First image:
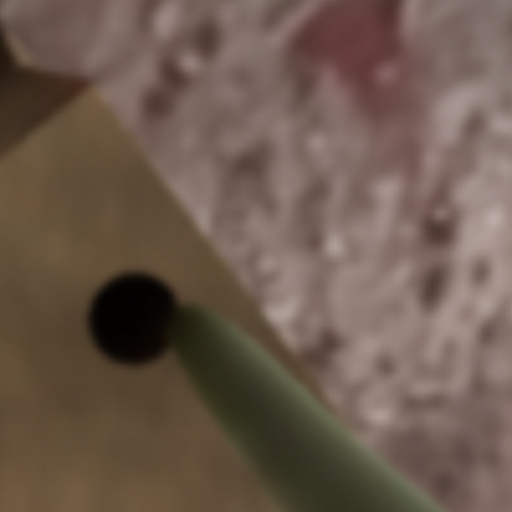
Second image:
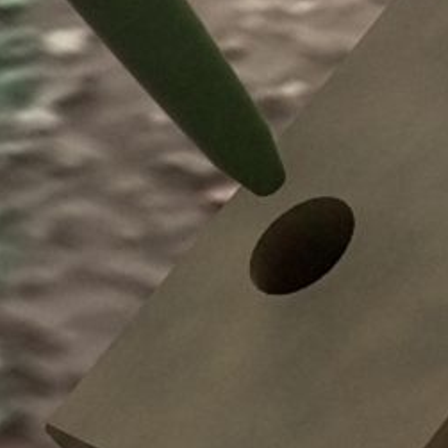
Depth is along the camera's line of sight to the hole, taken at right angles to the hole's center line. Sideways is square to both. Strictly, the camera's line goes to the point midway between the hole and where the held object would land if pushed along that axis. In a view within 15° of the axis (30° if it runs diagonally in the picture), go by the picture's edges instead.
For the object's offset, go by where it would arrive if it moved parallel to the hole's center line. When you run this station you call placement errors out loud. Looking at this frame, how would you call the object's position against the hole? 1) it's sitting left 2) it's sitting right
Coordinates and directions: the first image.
2
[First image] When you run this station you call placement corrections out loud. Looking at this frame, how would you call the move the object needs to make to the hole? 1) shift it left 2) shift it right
1
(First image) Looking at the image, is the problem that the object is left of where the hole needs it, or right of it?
It's right of it.
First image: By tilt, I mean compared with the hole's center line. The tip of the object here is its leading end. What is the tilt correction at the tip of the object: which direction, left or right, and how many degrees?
Left, 4°
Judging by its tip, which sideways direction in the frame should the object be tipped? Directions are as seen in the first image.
Left
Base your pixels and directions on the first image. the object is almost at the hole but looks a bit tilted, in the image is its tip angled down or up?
its tip is angled up.
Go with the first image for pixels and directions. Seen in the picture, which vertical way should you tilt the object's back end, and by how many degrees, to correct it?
Up, 5°
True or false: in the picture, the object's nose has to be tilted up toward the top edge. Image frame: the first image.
False
